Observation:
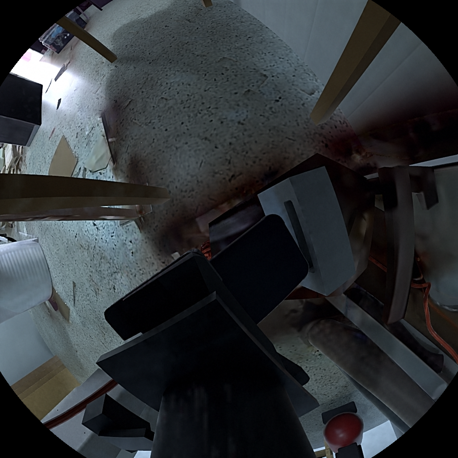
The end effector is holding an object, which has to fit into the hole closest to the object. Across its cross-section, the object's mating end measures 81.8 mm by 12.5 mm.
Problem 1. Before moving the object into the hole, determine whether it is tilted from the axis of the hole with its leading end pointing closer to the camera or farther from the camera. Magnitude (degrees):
3.1 degrees farther
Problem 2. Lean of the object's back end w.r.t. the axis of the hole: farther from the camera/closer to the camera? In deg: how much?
3.1 degrees closer
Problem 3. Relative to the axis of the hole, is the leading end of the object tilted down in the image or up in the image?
up
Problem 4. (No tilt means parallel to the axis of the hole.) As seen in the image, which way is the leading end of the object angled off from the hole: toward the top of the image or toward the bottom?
top
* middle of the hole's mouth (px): x=300, y=238
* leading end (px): x=293, y=241
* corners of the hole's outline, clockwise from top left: x=283, y=201, x=291, y=199, x=315, y=273, x=306, y=271
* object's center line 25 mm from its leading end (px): x=278, y=256
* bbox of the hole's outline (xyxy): [283, 199, 315, 273]
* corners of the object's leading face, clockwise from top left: x=275, y=216, x=281, y=214, x=310, y=265, x=303, y=265
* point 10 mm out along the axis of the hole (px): x=293, y=241
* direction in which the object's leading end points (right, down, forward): [0.77, -0.56, 0.30]
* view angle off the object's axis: 59.4 degrees
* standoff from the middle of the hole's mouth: 9 mm
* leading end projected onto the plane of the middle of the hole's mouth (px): x=300, y=238
